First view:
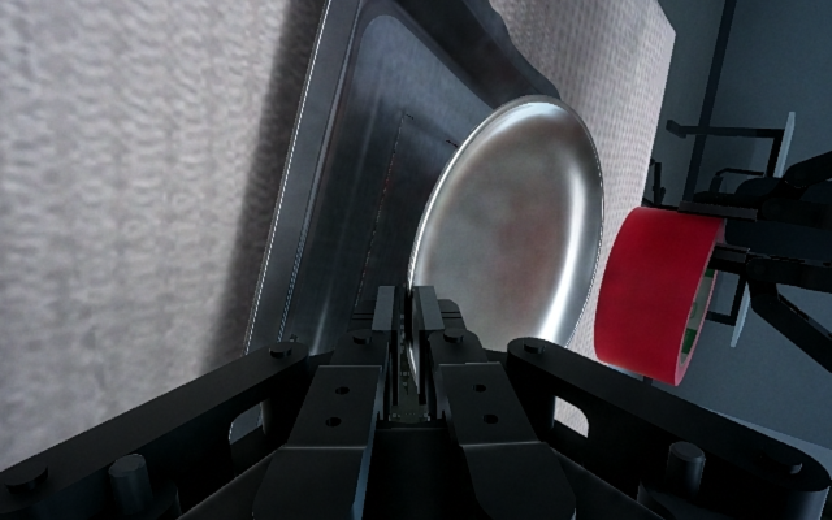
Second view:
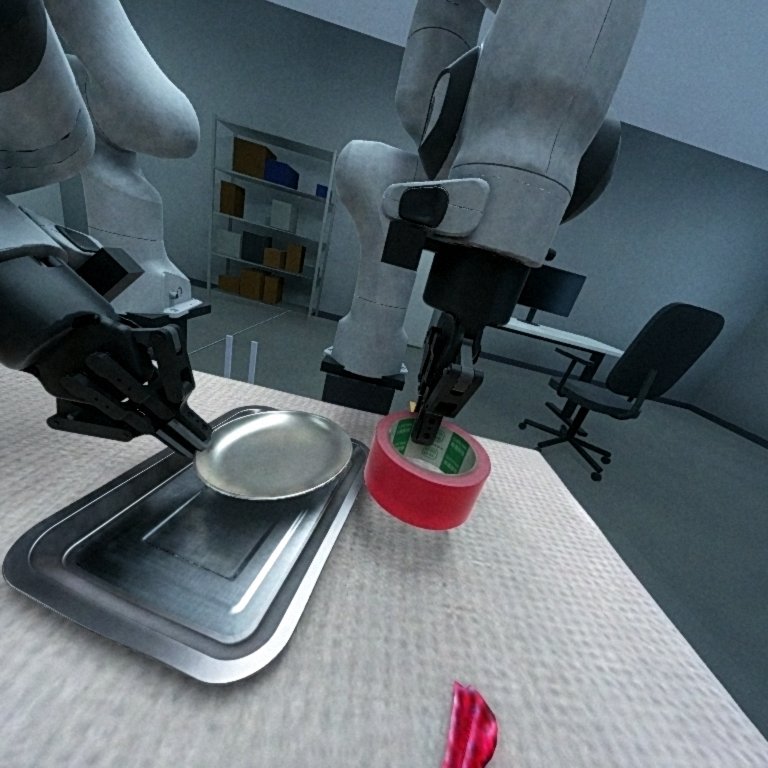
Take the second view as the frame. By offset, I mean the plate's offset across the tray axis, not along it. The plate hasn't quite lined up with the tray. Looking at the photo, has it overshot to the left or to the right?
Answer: It has overshot to the right.

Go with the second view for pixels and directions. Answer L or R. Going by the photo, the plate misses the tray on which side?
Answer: R

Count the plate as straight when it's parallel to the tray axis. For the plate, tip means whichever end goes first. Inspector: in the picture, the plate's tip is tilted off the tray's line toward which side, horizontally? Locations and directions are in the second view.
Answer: Right

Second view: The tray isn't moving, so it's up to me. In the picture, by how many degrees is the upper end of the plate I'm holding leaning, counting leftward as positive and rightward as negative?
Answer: 6.9°

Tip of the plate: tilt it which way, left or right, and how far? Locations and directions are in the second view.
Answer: 6.9° to the left

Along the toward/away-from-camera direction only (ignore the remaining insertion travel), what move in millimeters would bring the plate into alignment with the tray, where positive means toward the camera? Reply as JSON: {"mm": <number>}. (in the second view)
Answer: {"mm": 17.4}
